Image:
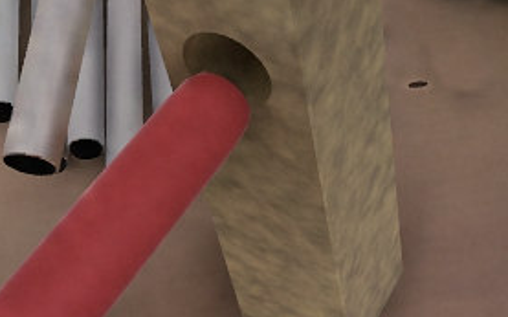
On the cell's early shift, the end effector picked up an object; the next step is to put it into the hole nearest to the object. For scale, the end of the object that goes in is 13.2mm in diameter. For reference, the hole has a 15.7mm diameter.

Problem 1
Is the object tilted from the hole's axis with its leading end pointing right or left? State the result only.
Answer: right
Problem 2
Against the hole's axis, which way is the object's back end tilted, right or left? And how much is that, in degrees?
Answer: left, 4°
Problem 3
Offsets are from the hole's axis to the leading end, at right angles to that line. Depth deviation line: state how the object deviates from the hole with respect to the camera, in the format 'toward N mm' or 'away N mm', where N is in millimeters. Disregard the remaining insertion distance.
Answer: away 5 mm
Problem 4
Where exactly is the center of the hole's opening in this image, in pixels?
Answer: [226, 70]
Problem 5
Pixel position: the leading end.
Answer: [221, 98]
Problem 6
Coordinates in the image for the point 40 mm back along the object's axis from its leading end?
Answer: [69, 283]
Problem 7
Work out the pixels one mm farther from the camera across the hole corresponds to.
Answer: 3.7
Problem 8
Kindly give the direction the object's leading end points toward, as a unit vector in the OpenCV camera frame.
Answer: [0.56, -0.68, 0.47]
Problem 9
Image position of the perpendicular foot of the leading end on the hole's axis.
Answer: [222, 76]
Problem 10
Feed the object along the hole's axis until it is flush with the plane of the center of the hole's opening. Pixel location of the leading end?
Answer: [224, 93]
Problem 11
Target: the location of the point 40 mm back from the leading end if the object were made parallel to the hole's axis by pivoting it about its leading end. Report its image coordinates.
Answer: [84, 293]
